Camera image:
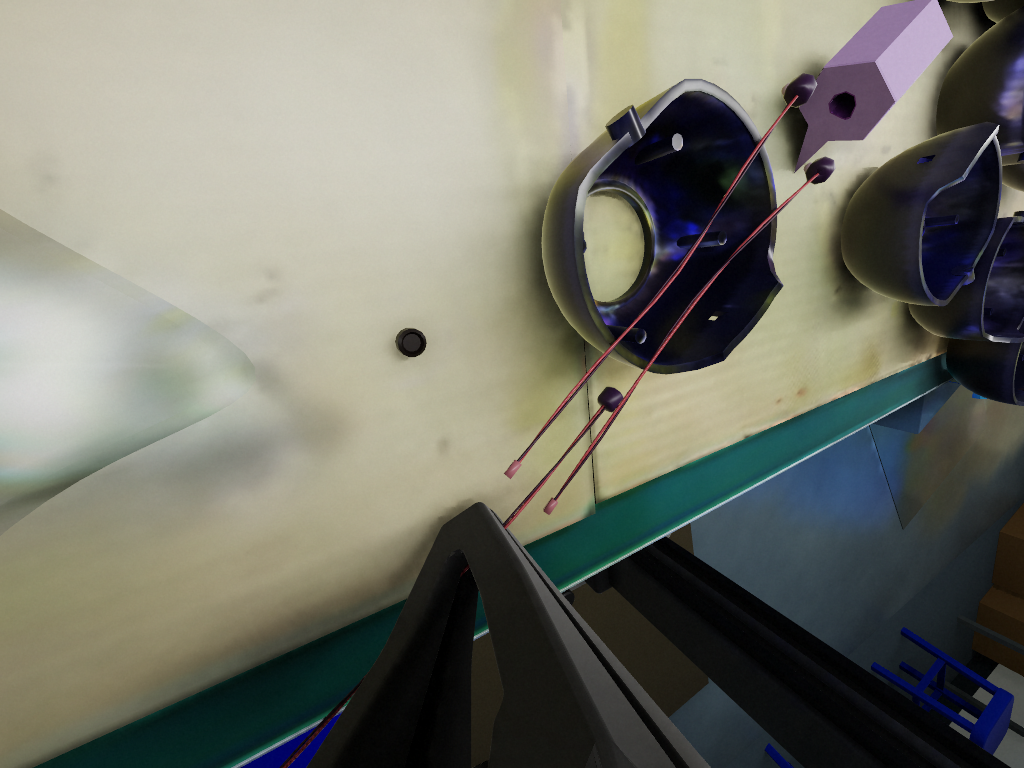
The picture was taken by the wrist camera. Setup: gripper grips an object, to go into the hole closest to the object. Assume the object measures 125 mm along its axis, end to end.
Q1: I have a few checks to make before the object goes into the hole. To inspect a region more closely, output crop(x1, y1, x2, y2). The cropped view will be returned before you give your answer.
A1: crop(534, 60, 1024, 550)
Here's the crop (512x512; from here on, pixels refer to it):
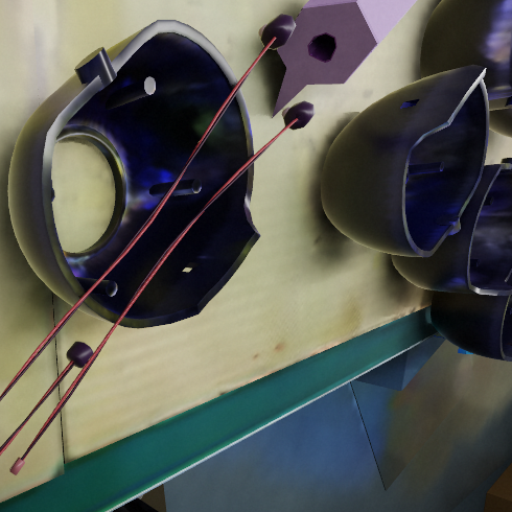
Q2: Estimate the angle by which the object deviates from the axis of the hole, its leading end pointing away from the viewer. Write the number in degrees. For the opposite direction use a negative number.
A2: -1
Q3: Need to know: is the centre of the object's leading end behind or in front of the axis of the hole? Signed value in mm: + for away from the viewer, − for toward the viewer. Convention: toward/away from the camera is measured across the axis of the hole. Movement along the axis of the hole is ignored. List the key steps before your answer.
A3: Leading end at (86, 347), hole at (323, 47)
Gap along the axis ≈ 122.5 mm
Pushed straight in, it lands at (332, 72)
Its miss has a component of 16.2 px away from the viewer
Scale that way ≈ 3.76 px/mm
Offset = 16.2 / 3.76 = 4.3 mm
=> 4.3
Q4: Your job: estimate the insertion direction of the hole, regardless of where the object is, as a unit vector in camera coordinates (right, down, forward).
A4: [0.68, -0.71, 0.19]
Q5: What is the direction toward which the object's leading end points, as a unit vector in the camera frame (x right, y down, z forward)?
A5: [0.67, -0.71, 0.18]
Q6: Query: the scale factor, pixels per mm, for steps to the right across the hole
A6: 3.3
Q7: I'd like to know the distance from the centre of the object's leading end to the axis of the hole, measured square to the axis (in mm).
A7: 8.6 mm
